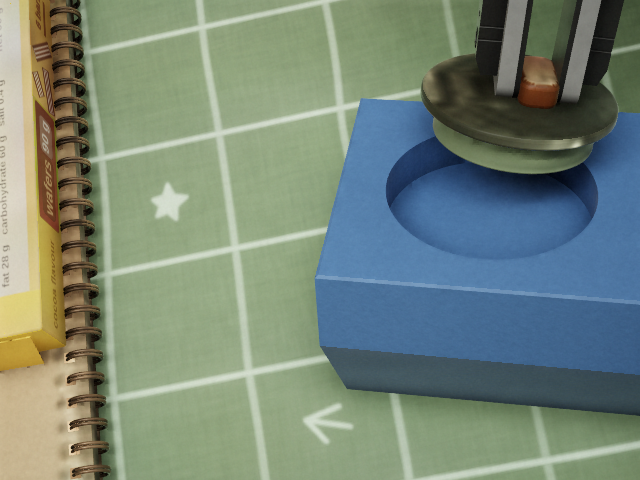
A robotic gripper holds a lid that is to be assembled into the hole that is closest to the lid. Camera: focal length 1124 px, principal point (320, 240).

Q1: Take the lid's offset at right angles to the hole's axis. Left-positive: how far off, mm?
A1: -5.2 mm

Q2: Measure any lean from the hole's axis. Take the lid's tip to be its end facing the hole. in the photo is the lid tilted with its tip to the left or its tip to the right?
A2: left

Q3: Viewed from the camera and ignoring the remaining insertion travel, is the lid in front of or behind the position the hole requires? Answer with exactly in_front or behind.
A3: behind

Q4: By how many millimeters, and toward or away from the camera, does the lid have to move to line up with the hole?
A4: 18.4 mm toward the camera.

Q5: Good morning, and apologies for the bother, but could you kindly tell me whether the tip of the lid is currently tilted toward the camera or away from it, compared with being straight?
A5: Toward
